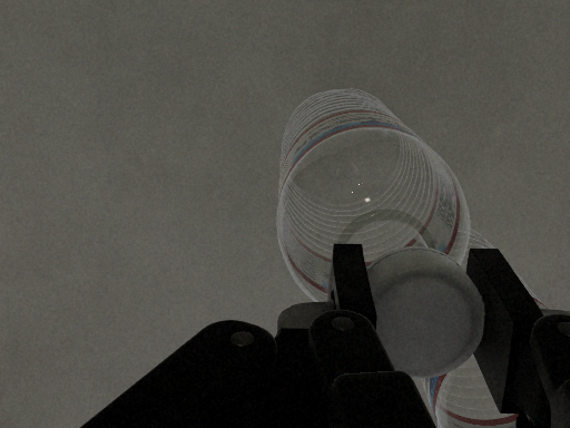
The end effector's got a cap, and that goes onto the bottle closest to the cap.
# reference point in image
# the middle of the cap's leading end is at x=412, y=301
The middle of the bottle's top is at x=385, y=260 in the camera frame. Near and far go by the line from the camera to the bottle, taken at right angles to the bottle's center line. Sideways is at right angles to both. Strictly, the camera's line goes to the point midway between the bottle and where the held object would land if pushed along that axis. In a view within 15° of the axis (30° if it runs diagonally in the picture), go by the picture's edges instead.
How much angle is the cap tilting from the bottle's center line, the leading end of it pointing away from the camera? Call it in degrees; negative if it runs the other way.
4
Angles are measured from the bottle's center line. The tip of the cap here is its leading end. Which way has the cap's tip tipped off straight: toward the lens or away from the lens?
Away from the lens, by 4°.
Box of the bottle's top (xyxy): [334, 210, 437, 308]
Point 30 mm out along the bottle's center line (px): x=402, y=303
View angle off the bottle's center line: 22°
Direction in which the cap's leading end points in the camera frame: [0.01, -0.20, 0.98]
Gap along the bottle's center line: 30.8 mm
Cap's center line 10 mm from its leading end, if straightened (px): x=420, y=319
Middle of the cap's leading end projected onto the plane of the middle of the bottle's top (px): x=393, y=257
